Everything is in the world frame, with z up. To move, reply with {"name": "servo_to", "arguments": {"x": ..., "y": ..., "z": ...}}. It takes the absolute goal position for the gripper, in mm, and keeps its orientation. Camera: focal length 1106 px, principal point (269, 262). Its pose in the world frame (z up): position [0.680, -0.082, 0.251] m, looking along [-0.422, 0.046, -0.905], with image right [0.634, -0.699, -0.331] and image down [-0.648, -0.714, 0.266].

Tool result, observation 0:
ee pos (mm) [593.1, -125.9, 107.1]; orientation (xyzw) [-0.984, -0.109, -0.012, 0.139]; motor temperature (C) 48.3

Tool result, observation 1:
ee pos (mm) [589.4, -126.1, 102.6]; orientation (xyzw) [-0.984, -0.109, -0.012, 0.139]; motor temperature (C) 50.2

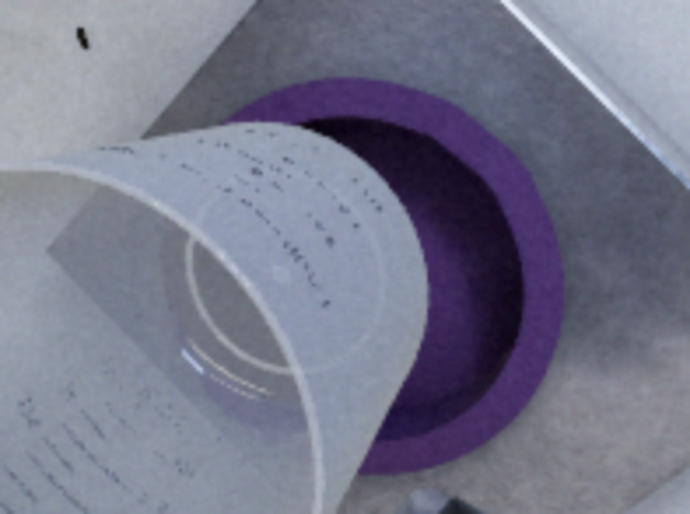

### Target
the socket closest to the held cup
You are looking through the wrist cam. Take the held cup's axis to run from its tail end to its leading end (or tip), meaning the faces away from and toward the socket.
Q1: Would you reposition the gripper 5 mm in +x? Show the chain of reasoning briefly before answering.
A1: Now at [589.4, -126.1, 102.6]
Move by [5.0, 0.0, 0.0]
x: 589.4 + 5.0 = 594.4
y: -126.1 + 0.0 = -126.1
z: 102.6 + 0.0 = 102.6
=> {"name": "servo_to", "arguments": {"x": 594.4, "y": -126.1, "z": 102.6}}
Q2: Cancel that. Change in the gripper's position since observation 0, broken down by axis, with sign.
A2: [-3.7, -0.2, -4.5]
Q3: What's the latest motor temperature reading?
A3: 50.2 C
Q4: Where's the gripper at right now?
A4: [589.4, -126.1, 102.6]
